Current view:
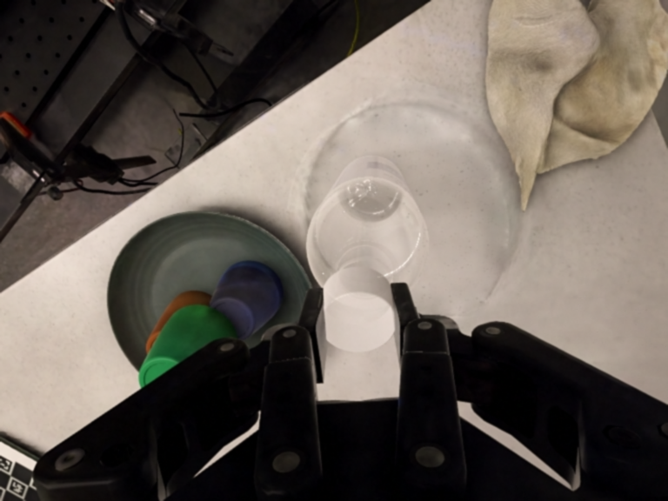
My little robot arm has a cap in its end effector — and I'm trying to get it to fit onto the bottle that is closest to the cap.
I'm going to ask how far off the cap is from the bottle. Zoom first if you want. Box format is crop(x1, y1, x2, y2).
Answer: crop(300, 220, 440, 360)
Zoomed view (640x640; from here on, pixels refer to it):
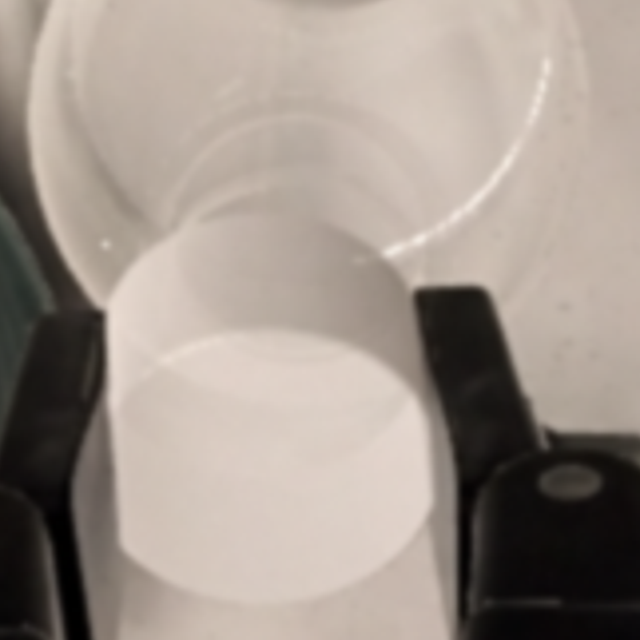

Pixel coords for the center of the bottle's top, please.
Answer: (296, 250)

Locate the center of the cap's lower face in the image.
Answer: (260, 350)

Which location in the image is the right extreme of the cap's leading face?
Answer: (423, 358)

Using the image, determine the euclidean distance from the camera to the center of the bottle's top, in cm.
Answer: 20.4 cm

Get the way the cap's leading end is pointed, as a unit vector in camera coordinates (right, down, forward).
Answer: [0.02, -0.49, 0.87]

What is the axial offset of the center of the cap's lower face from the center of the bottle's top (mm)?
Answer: 26.9 mm

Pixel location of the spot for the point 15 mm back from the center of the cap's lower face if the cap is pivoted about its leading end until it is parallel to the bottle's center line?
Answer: (253, 421)

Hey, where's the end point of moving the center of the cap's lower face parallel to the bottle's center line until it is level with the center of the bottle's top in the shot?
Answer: (272, 249)

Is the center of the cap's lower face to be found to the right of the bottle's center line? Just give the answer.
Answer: No

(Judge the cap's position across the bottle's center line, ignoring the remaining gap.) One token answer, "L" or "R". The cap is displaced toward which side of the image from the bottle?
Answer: L

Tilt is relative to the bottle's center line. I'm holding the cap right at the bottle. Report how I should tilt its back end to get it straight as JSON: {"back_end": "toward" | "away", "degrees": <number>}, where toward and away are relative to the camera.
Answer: {"back_end": "toward", "degrees": 12}

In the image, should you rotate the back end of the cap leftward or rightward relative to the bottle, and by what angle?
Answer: Leftward, 5°
